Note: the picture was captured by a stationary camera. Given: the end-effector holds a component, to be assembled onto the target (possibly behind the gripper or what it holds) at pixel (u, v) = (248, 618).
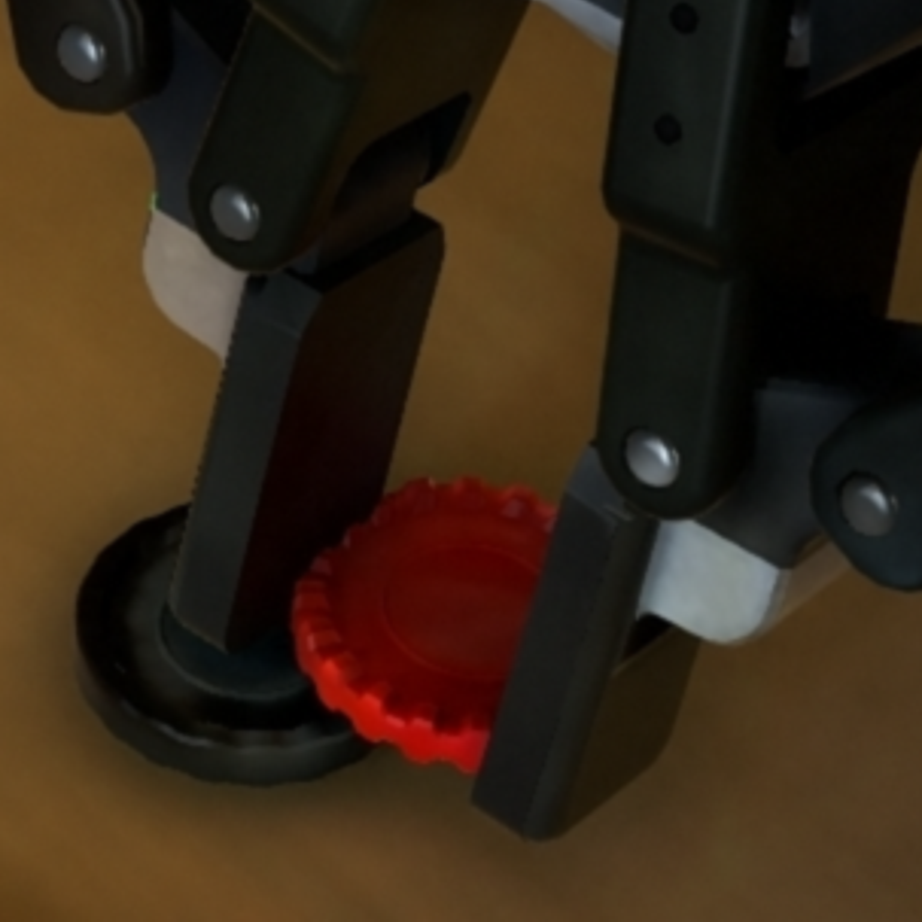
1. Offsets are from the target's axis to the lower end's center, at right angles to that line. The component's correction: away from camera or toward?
Away from the camera.
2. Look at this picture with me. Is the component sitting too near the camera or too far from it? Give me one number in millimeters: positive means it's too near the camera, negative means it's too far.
+5.8 mm
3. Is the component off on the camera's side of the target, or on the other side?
the camera's side
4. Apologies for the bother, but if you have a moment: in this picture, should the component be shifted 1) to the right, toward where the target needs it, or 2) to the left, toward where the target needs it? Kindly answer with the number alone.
2
